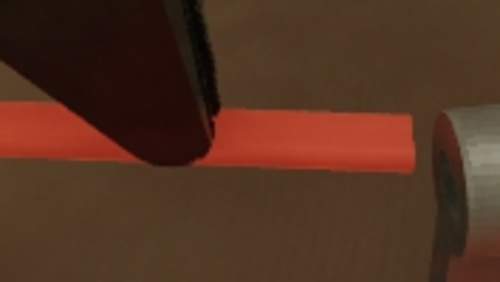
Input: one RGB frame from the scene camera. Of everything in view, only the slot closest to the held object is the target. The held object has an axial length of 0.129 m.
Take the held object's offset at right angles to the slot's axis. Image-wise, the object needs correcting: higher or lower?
Lower
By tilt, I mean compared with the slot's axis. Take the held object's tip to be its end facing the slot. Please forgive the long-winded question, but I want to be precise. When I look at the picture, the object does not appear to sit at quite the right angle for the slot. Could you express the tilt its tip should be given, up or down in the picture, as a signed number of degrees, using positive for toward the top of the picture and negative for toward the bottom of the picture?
+8°
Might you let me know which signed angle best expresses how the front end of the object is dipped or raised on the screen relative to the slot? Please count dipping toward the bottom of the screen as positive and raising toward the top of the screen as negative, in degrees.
+8°
